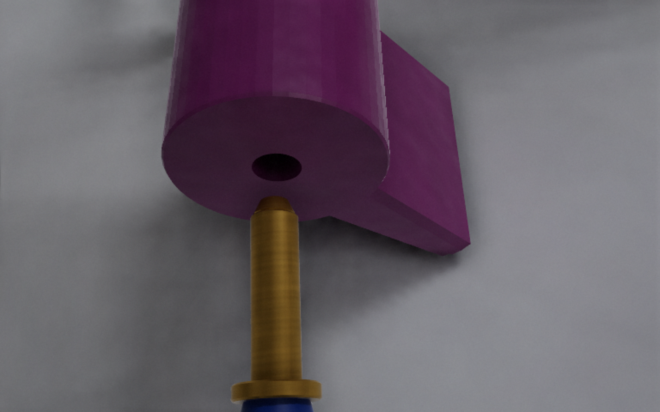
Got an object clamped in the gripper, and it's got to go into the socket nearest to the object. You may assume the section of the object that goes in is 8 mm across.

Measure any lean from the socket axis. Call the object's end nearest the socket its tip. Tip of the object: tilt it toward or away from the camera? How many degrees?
Away, 11°
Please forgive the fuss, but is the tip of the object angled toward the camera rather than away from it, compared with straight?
Yes
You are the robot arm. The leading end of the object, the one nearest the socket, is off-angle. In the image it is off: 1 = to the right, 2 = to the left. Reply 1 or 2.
2
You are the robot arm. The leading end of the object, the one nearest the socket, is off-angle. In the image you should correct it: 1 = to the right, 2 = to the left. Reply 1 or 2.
1
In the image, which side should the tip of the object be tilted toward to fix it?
Right
